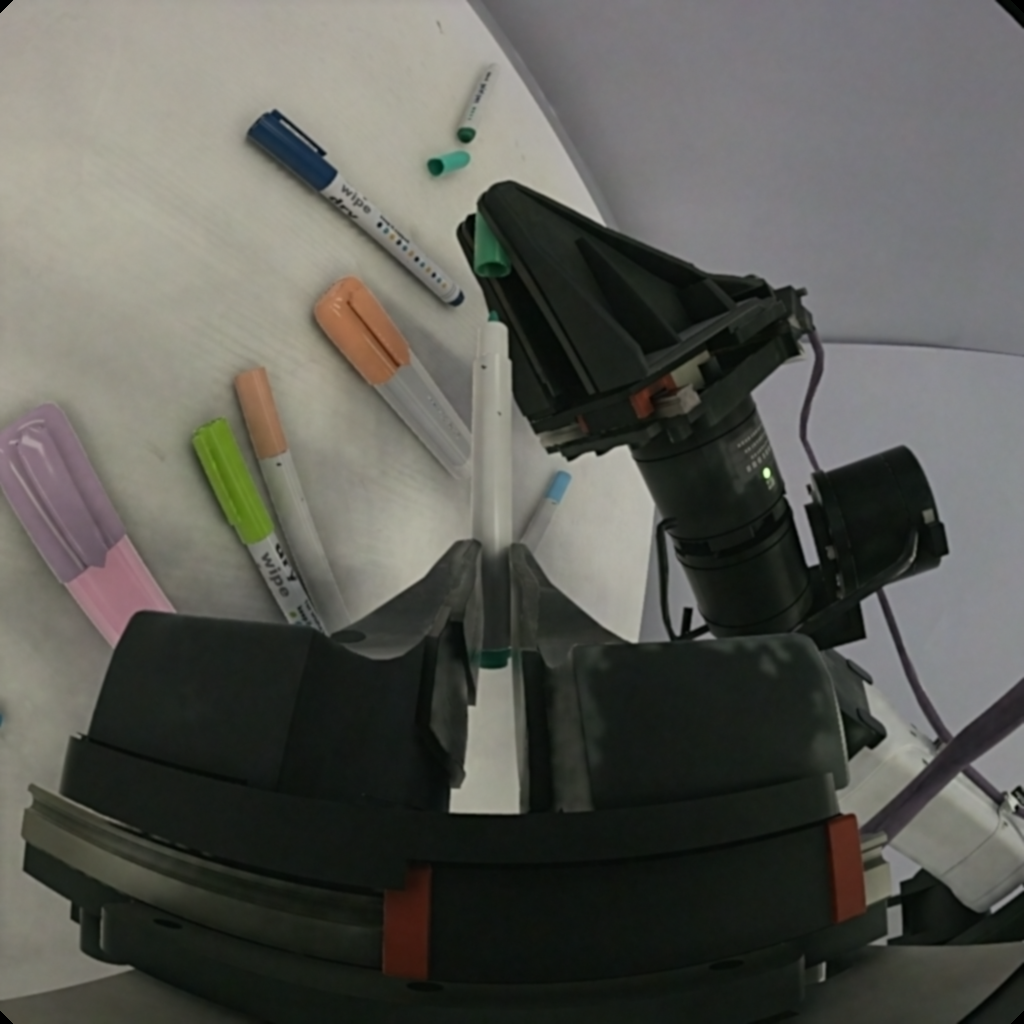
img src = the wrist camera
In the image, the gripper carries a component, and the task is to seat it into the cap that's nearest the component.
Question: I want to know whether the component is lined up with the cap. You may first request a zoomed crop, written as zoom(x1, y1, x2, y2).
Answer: zoom(400, 240, 600, 440)
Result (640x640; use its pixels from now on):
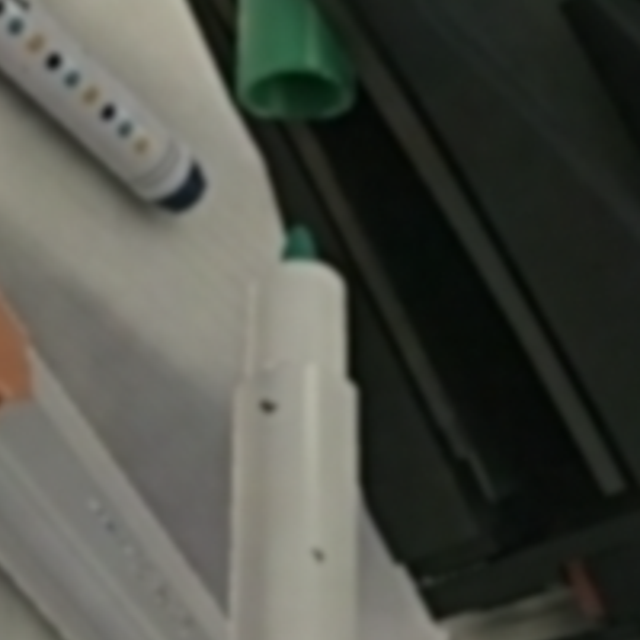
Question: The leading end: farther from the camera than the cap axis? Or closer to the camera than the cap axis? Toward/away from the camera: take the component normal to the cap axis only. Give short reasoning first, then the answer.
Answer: Leading end at x=298, y=228, cap at x=296, y=94
Gap along the axis ≈ 14.3 mm
Pushed straight in, it lands at x=299, y=109
Its miss has a component of 14.7 px farther from the camera
Scale that way ≈ 4.53 px/mm
Offset = 14.7 / 4.53 = 3.2 mm
Answer: farther
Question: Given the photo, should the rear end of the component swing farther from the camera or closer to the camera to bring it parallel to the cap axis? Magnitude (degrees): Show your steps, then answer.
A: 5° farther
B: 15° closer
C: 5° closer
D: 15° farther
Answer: If it were straight, the component would be seen about 65° from end-on
It's seen about 60° from end-on
Its rear end leans 65 - 60 = 5° closer to the camera, so its leading end points farther from the camera
Answer: A
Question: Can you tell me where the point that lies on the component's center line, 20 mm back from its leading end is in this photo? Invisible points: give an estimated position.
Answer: x=295, y=403
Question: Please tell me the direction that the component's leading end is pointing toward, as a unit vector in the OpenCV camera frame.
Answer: [0.00, -0.99, 0.11]
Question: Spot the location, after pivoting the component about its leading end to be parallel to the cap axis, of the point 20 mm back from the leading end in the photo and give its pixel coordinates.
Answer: x=296, y=409
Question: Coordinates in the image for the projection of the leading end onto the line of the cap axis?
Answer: x=294, y=214
